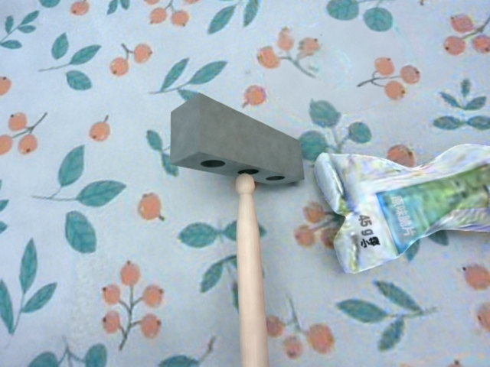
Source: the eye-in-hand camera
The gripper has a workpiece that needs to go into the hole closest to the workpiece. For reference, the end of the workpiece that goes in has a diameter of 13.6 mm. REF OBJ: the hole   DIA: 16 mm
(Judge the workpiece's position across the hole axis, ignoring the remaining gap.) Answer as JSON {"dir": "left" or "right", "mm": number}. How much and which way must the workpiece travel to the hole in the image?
{"dir": "right", "mm": 3.0}

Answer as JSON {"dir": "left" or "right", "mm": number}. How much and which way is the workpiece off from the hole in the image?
{"dir": "left", "mm": 3.0}

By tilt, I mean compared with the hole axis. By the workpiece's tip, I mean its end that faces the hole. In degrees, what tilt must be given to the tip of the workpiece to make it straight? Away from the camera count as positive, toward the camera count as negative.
-5°
